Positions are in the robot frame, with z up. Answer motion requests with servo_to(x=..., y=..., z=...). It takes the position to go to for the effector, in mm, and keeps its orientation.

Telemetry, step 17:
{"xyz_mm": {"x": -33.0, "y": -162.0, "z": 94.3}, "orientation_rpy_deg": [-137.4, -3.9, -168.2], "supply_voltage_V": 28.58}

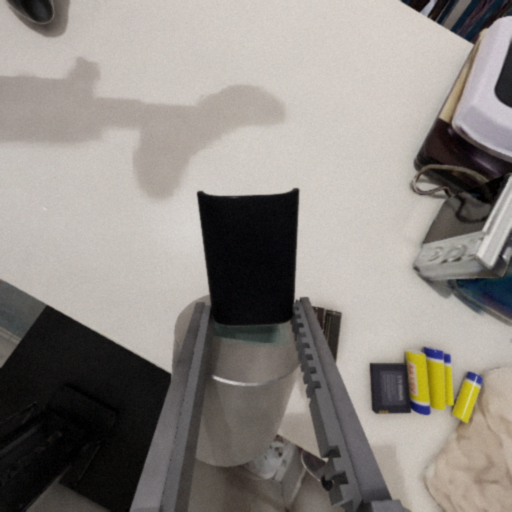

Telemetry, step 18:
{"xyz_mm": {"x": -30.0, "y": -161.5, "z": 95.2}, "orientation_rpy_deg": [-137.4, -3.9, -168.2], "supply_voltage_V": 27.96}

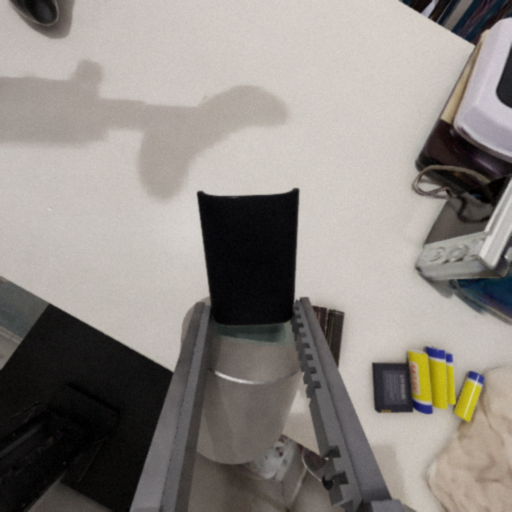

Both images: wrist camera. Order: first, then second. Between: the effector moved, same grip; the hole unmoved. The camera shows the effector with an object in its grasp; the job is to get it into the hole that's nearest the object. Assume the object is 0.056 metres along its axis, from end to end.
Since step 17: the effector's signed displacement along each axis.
{"x": 3.0, "y": 0.5, "z": 0.9}
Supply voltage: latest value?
27.96 V
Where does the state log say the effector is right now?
{"x": -30.0, "y": -161.5, "z": 95.2}
